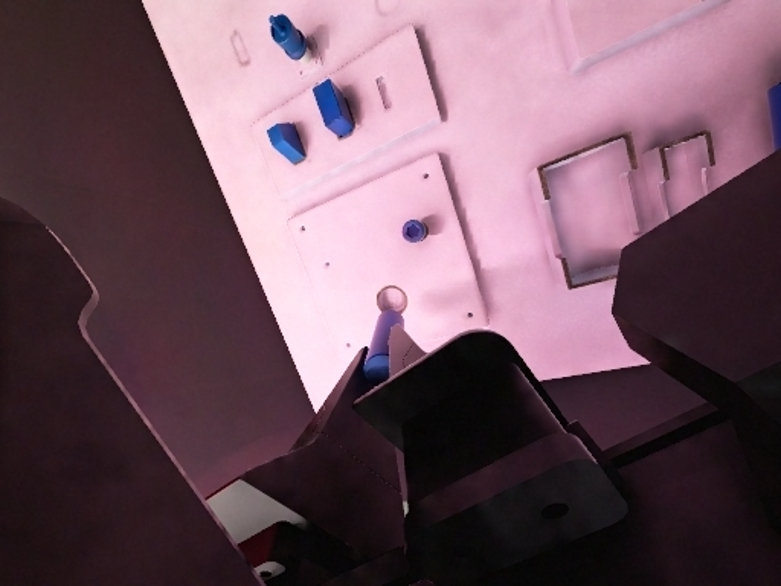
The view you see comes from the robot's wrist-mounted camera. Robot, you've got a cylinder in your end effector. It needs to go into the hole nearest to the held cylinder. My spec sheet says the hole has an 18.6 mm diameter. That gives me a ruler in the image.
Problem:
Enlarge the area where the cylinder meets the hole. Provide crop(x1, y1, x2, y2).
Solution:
crop(310, 240, 470, 400)
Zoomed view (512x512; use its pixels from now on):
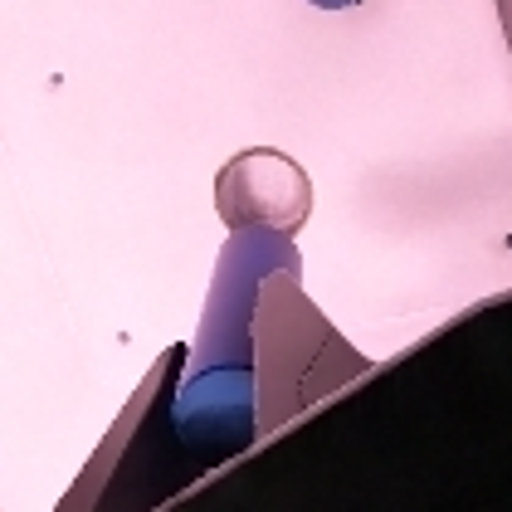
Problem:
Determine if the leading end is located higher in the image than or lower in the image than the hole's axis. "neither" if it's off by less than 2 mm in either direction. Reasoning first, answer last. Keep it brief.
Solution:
Leading end at [259, 264], hole at [263, 197]
Gap along the axis ≈ 31.7 mm
Pushed straight in, it lands at [297, 215]
Its miss has a component of 16.1 px down in the image
Scale that way ≈ 4.53 px/mm
Offset = 16.1 / 4.53 = 3.6 mm
So: lower
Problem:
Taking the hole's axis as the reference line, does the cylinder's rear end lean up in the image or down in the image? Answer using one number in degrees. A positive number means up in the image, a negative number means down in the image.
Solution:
-3
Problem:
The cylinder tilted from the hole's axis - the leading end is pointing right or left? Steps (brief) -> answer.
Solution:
Leading end at [259, 264]
30 mm back along its center line: [246, 346]
If it were straight, that would be at [205, 333]
The difference has a component of 40.2 px right
At about 6.71 px/mm, that's 40.2 / 6.71 = 6.0 mm
Its rear end leans asin(6.0 / 30) = 12° that way, so its leading end points left
So: left
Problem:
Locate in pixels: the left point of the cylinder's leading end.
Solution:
[215, 264]
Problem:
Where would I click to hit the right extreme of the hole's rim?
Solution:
[306, 200]
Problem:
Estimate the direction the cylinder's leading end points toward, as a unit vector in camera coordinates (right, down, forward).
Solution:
[0.06, -0.28, 0.96]
